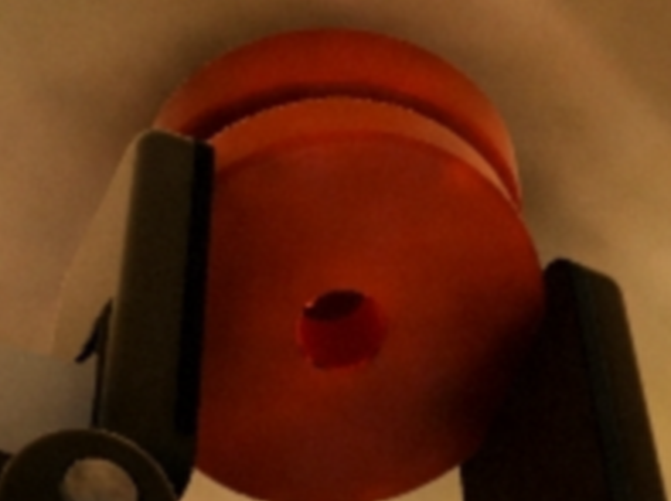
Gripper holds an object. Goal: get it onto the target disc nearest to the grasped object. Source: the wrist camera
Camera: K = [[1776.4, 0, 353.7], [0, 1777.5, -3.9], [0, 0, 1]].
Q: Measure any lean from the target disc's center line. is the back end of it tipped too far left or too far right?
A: right
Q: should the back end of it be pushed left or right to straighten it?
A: left
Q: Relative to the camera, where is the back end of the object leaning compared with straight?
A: Toward the camera
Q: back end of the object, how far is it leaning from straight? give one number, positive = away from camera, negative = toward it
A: -15°
